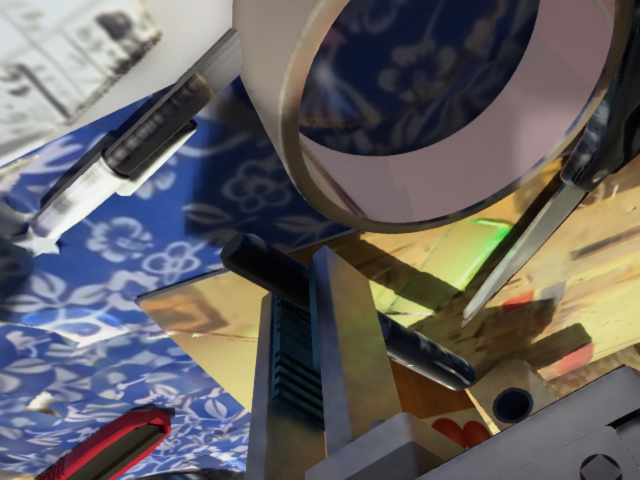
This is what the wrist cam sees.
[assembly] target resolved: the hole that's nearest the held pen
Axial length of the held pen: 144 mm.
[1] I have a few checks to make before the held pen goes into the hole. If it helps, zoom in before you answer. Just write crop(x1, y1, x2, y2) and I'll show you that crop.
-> crop(370, 250, 600, 480)
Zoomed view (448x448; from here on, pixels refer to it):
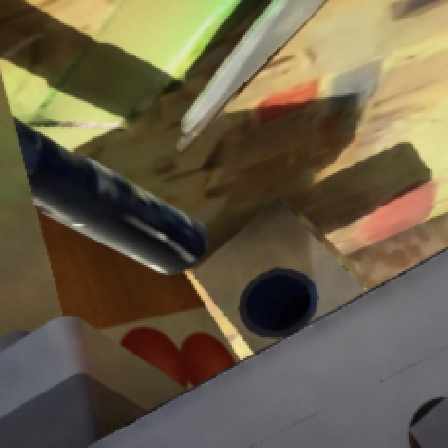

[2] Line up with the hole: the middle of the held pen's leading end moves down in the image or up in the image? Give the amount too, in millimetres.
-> 0.1 mm up

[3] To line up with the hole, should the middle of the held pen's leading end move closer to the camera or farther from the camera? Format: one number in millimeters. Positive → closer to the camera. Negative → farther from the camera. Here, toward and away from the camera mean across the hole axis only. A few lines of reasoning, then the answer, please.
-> Leading end at (183, 249), hole at (277, 302)
Gap along the axis ≈ 78.7 mm
Pushed straight in, it lands at (285, 307)
Its miss has a component of 9.0 px closer to the camera
Scale that way ≈ 3.49 px/mm
Offset = 9.0 / 3.49 = 2.6 mm
=> -2.6

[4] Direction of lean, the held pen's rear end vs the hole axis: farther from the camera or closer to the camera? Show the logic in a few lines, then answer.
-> If it were straight, the held pen would be seen about 25° from end-on
It's seen about 32° from end-on
Its rear end leans 32 - 25 = 7° farther from the camera, so its leading end points closer to the camera
=> Farther
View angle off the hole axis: 19 deg
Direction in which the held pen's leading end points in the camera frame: [0.67, 0.45, 0.59]
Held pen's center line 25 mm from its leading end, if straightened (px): (141, 224)
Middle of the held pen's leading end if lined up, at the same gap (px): (175, 243)
